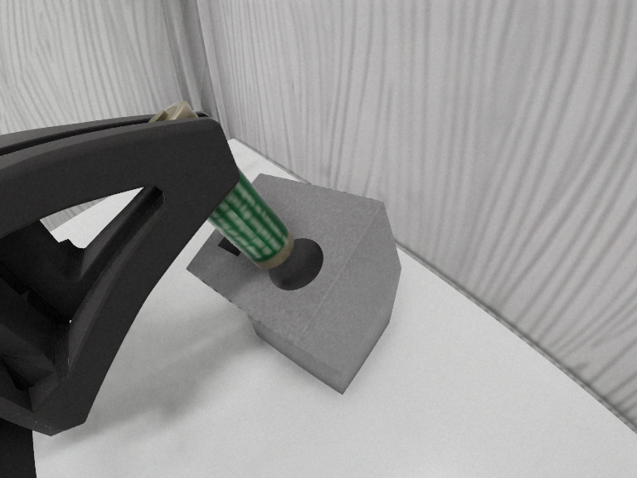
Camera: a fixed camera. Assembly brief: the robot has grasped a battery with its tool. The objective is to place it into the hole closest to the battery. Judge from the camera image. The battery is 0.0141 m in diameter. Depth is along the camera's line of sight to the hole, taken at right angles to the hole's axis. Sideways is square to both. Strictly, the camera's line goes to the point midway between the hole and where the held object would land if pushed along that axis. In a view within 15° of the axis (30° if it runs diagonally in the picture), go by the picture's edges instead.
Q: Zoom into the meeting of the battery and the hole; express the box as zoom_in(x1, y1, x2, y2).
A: zoom_in(210, 160, 350, 300)
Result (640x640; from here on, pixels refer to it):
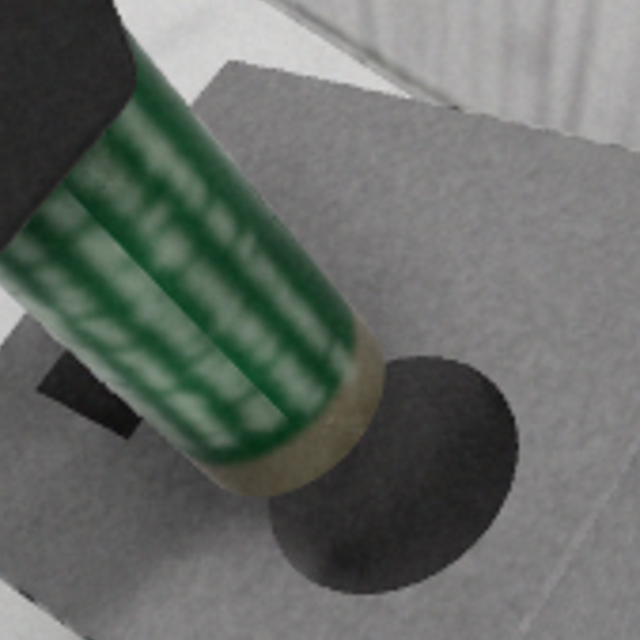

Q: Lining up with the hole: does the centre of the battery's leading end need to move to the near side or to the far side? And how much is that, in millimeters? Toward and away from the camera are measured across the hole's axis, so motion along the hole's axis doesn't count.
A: 5.3 mm to the near side

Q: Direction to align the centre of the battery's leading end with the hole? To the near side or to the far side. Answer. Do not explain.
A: Near side
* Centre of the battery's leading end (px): (293, 406)
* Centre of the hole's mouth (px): (389, 470)
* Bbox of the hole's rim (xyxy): [268, 356, 517, 594]
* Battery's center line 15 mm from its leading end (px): (165, 271)
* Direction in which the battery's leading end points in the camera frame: [0.39, 0.53, 0.75]
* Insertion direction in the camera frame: [0.35, 0.55, 0.76]
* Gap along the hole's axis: 4.7 mm
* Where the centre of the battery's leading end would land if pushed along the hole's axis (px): (326, 443)
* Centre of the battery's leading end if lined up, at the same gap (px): (358, 432)
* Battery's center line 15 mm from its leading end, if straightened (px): (174, 267)
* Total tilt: 2°
